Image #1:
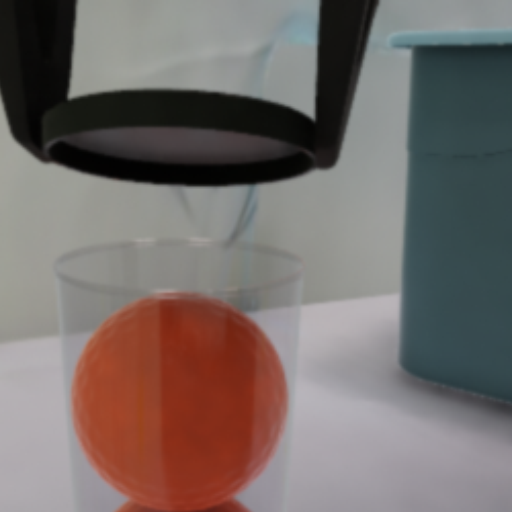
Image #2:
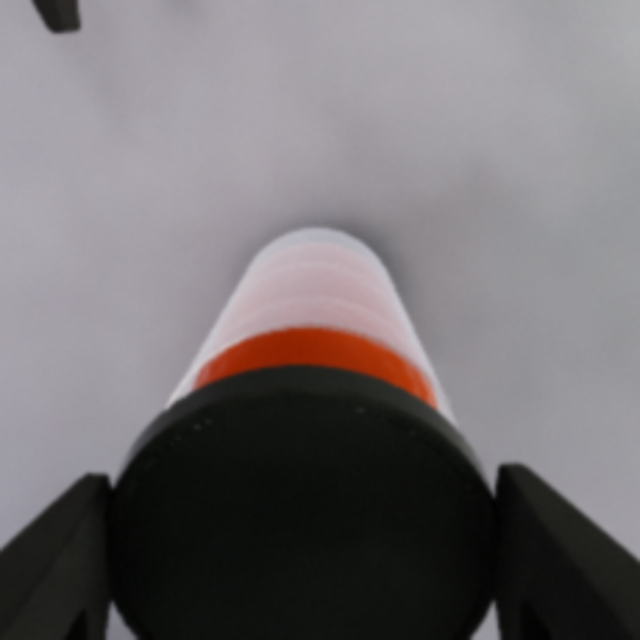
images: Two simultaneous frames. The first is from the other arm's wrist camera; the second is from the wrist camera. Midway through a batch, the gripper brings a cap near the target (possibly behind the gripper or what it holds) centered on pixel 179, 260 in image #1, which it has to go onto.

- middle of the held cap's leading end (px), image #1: (181, 161)
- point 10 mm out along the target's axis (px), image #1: (179, 202)
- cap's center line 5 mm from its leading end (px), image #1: (182, 130)
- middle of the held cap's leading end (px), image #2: (301, 533)
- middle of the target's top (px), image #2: (307, 483)
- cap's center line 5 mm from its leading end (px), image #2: (301, 563)
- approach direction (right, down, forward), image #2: [0.03, -0.06, 1.00]
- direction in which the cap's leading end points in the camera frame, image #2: [0.02, -0.34, 0.94]
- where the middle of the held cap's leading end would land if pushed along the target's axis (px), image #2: (304, 481)
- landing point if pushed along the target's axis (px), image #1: (181, 261)

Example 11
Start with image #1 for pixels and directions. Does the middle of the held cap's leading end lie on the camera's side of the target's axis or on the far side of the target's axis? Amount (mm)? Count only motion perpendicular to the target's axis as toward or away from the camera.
0 mm

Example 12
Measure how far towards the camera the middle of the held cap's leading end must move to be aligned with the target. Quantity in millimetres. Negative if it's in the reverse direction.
0

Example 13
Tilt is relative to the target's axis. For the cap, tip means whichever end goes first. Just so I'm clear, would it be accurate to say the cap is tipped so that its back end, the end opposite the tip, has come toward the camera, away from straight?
No

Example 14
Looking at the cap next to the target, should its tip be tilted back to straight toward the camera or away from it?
Its tip should be tilted back away from the camera.

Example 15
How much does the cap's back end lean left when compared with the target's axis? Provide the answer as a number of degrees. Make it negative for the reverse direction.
-2

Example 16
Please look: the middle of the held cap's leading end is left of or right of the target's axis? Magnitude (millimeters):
0 mm

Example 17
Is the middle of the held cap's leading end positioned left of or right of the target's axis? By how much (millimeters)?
0 mm
